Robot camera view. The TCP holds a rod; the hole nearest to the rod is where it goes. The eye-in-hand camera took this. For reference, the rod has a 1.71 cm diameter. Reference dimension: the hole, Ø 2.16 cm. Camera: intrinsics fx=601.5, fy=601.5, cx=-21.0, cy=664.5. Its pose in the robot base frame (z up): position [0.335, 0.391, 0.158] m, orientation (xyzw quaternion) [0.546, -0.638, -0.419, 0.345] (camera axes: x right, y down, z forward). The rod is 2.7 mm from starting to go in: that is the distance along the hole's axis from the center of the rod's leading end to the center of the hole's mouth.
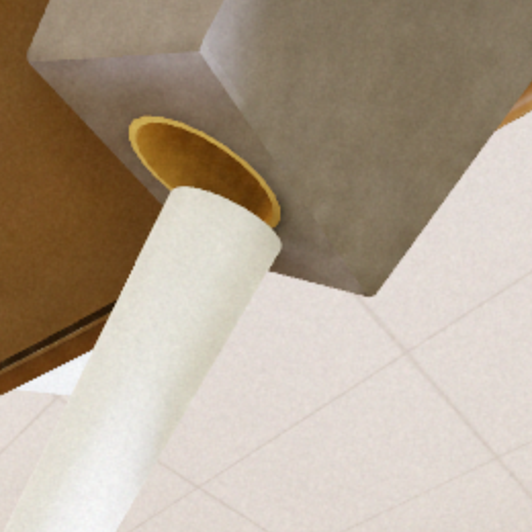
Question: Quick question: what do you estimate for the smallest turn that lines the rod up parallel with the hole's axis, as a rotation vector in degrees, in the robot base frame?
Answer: [-2, 1, -3]

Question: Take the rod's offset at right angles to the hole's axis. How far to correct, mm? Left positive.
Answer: 6 mm

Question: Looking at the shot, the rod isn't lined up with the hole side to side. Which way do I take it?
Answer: Left

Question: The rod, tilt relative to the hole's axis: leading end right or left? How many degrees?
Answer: 3° left

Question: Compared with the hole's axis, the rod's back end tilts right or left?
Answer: right

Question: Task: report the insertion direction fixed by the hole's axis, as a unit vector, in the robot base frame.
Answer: [0.61, -0.58, -0.54]

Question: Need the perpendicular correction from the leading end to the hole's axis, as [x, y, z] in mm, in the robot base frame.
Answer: [2.4, 4.6, -2.2]
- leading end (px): (225, 221)
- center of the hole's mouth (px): (203, 177)
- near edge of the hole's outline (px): (218, 146)
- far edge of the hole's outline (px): (191, 202)
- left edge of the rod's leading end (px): (170, 192)
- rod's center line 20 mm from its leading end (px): (147, 366)
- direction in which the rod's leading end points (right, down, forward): [0.42, -0.79, -0.44]
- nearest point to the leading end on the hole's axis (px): (191, 199)
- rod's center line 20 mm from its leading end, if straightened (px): (140, 363)
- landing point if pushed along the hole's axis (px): (237, 200)
